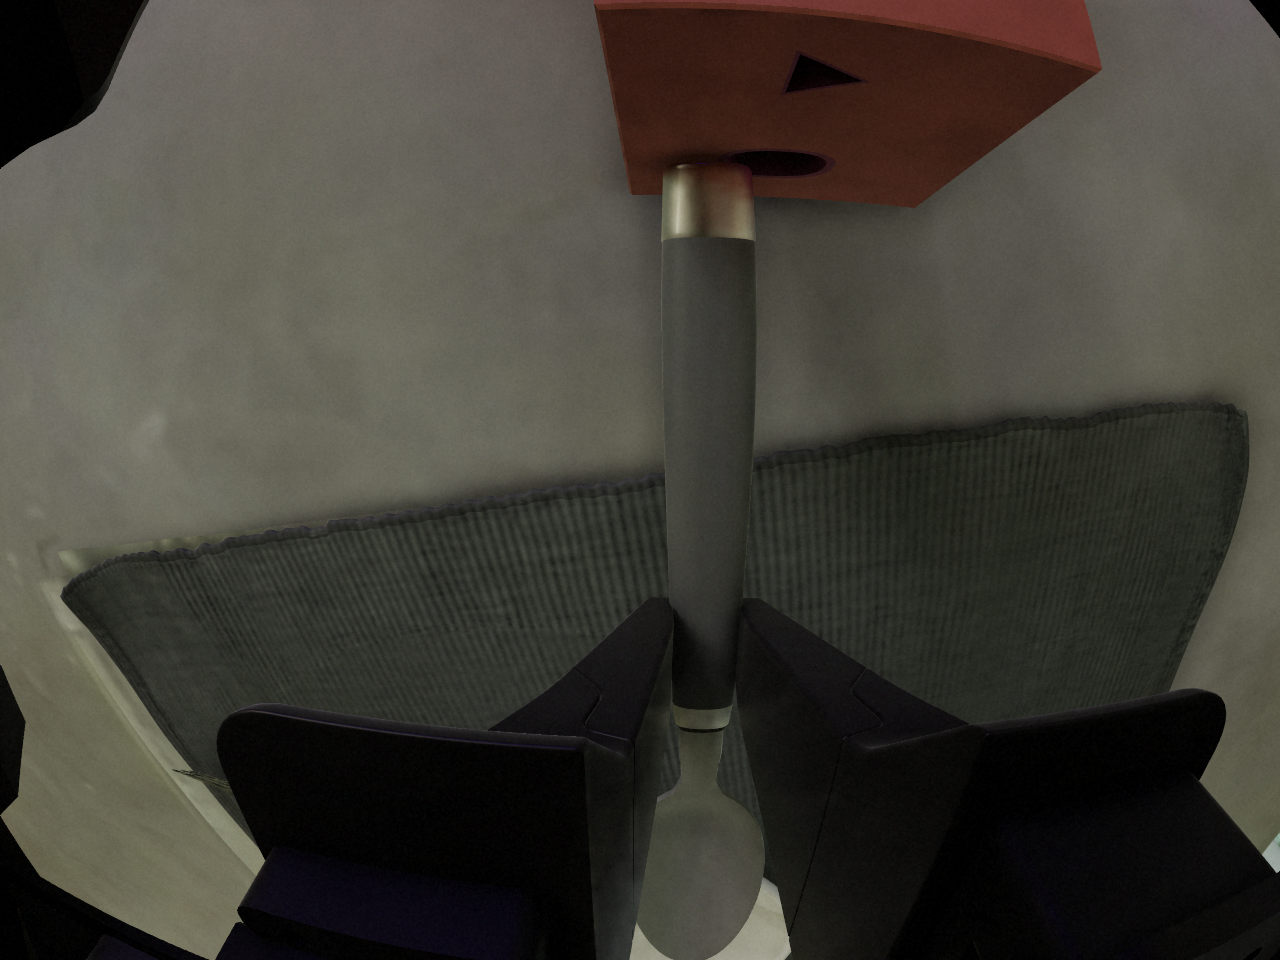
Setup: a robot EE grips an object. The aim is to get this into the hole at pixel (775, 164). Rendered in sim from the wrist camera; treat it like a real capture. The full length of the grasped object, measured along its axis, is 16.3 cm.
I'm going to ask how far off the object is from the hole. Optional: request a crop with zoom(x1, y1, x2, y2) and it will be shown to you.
zoom(490, 70, 870, 450)
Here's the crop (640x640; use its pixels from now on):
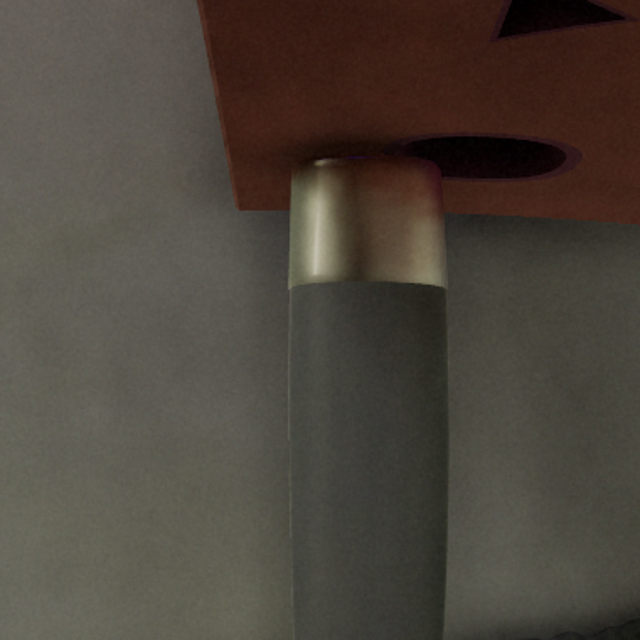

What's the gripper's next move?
Tilt the object's back end 4 deg toward the camera, pivoting on its leading end. Move the object 10.9 mm right. Then slide it straight in.
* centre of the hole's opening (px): x=480, y=158
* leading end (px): x=366, y=164
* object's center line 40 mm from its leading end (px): x=368, y=577
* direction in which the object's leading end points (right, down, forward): [-0.01, -0.98, -0.20]
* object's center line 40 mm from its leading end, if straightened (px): x=370, y=579
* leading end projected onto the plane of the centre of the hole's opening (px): x=365, y=158
